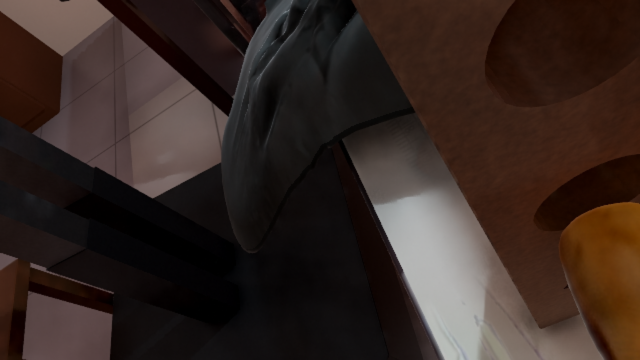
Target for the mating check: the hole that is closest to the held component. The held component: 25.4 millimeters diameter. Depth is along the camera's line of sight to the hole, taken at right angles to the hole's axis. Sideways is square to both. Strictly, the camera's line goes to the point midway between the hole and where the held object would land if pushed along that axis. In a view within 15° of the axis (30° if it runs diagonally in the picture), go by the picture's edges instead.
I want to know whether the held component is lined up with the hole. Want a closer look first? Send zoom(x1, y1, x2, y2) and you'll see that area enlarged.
zoom(380, 100, 640, 360)
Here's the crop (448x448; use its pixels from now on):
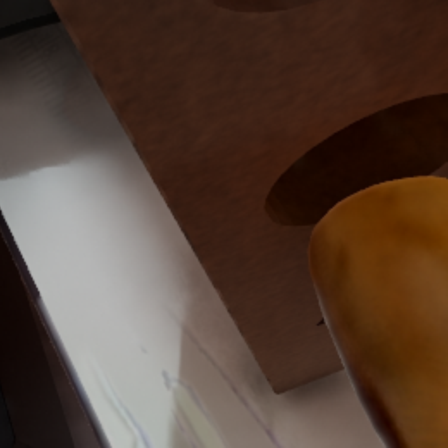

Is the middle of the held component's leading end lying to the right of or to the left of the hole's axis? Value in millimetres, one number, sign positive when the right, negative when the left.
-0.7

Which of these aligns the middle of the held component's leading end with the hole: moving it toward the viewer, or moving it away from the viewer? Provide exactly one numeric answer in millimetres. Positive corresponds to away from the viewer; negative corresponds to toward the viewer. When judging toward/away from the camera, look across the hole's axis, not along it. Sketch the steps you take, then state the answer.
Leading end at [385, 196], hole at [370, 165]
Gap along the axis ≈ 4.0 mm
Pushed straight in, it lands at [368, 173]
Its miss has a component of 6.3 px away from the viewer
Scale that way ≈ 2.71 px/mm
Offset = 6.3 / 2.71 = 2.3 mm
Answer: -2.3

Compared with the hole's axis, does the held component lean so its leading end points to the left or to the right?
Right

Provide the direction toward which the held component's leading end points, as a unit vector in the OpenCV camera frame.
[-0.06, -0.84, 0.53]

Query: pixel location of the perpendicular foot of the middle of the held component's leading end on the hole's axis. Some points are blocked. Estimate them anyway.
[386, 189]

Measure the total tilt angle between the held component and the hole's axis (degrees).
11
